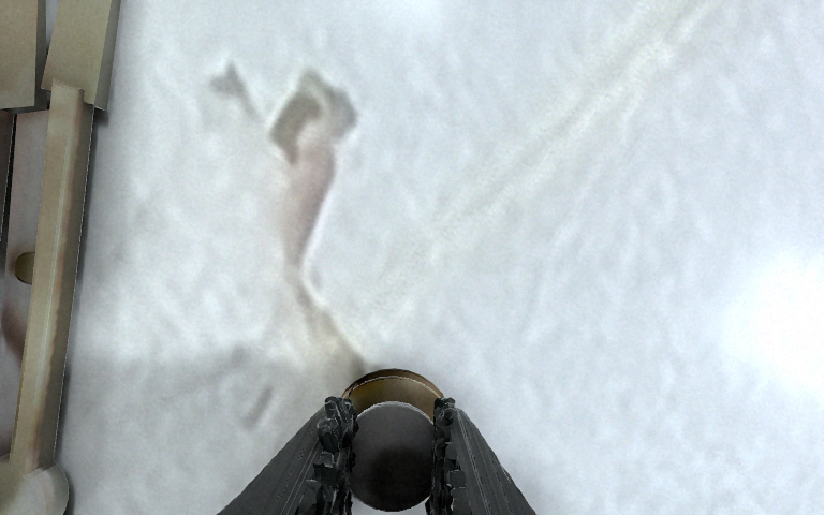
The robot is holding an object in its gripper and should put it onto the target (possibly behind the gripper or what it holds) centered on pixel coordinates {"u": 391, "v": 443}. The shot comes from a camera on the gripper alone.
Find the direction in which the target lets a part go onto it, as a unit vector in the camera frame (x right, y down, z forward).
[-0.02, 0.00, 1.00]
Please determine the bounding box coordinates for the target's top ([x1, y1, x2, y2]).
[325, 377, 458, 509]
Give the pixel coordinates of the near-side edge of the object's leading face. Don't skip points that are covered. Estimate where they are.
(394, 401)
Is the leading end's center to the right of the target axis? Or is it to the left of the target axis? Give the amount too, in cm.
Right, 0.02 cm
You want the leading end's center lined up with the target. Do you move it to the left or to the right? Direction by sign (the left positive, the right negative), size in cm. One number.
0.02
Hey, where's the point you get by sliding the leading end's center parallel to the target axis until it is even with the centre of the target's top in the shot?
(392, 442)
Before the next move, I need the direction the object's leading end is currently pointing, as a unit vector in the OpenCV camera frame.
[-0.01, 0.12, 0.99]
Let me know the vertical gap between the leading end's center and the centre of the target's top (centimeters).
0.54 cm
